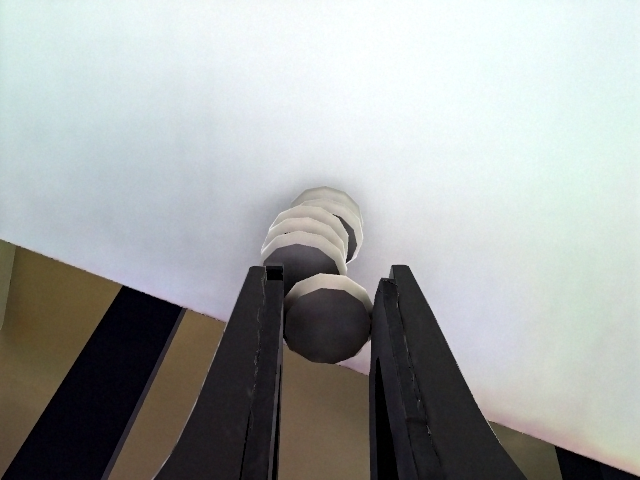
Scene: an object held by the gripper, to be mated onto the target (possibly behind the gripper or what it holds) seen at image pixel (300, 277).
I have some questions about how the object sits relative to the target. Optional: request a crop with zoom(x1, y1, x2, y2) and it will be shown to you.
zoom(210, 180, 450, 420)
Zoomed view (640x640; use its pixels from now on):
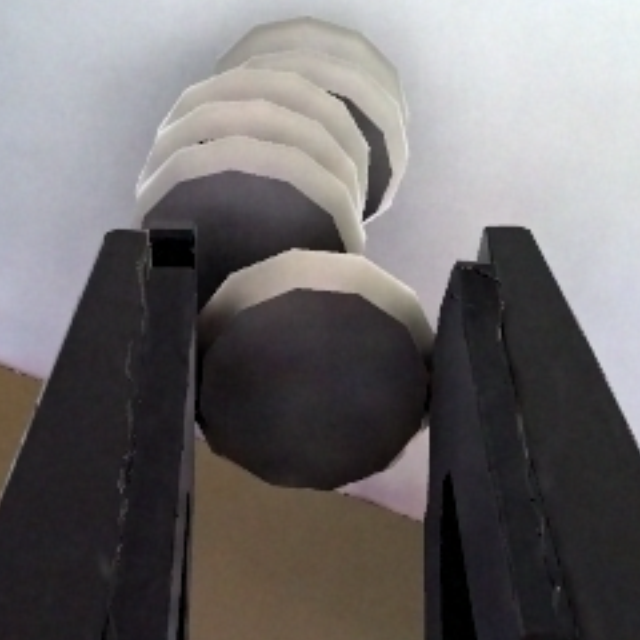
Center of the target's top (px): (242, 260)
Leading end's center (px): (311, 357)
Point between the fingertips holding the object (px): (317, 295)
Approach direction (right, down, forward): [0.12, -0.54, 0.84]
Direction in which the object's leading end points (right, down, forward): [-0.02, -0.36, 0.93]
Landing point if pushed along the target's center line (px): (324, 282)
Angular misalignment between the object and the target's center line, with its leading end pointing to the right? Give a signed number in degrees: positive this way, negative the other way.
-6
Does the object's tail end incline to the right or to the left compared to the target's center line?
Right
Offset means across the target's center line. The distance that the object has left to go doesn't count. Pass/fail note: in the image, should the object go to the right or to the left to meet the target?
To the left
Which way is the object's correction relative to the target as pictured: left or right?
Left
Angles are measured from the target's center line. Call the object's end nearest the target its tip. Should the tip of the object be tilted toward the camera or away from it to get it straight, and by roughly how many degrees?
Toward the camera, 12°
